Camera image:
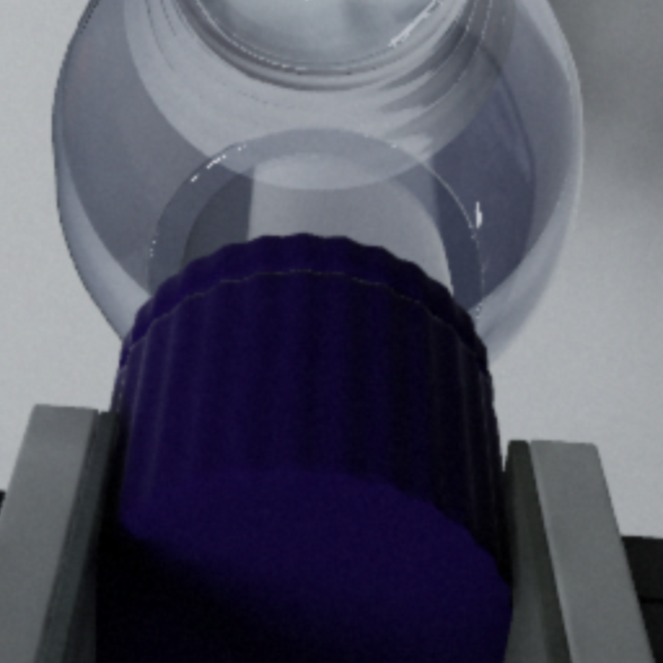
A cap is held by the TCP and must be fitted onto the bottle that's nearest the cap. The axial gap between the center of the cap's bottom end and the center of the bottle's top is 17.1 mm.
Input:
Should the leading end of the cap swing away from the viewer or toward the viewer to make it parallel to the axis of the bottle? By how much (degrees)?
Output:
away, 13°
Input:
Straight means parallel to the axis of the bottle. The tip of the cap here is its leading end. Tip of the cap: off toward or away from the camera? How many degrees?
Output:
Toward, 13°
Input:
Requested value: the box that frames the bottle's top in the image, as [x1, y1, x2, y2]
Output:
[145, 129, 482, 437]
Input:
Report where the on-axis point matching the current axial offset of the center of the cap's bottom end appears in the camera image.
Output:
x=312, y=380
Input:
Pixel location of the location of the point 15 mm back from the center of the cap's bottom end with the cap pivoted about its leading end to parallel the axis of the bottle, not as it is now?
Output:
x=300, y=482
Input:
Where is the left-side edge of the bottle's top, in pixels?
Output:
x=144, y=284
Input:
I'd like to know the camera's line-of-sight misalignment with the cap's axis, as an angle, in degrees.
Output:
41°
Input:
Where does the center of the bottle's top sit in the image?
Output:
x=313, y=288
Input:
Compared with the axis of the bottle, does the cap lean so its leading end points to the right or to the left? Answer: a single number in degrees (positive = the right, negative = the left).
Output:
0
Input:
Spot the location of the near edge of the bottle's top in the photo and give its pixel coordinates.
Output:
x=317, y=127
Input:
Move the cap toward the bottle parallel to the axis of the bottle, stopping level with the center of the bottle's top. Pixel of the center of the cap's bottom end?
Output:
x=306, y=287
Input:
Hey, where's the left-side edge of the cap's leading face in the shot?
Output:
x=118, y=372
